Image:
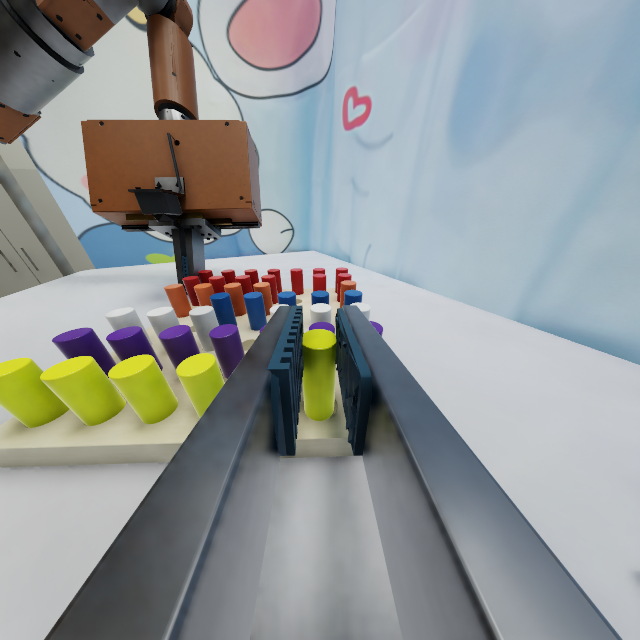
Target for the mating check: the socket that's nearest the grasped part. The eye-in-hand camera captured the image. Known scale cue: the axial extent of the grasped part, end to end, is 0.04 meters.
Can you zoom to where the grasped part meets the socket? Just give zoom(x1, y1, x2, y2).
zoom(250, 340, 390, 480)
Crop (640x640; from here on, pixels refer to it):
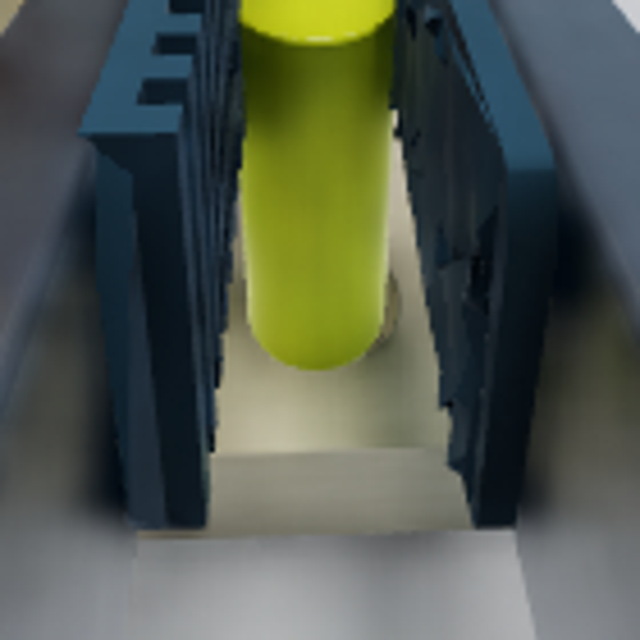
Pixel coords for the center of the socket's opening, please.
[334, 298]
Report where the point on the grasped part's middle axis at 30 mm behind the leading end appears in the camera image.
[315, 86]
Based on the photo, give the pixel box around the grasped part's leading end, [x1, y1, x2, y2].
[248, 254, 384, 374]
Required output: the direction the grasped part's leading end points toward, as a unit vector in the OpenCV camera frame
[0.00, 0.89, 0.46]
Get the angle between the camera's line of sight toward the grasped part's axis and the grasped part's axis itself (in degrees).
37°
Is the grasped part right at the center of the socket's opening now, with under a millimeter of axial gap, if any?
Yes
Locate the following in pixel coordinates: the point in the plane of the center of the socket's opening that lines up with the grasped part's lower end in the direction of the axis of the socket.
[316, 312]
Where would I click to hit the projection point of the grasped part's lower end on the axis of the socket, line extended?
[333, 295]
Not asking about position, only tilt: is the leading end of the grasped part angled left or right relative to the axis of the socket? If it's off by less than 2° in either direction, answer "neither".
neither
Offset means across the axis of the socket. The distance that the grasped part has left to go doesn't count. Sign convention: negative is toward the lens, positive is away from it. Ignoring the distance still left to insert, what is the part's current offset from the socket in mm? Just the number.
-1.8
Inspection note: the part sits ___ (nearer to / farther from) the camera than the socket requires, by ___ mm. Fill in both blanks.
Nearer to, 1.8 mm
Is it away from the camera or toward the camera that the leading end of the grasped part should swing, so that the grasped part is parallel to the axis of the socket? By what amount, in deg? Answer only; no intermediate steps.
Away, 1°
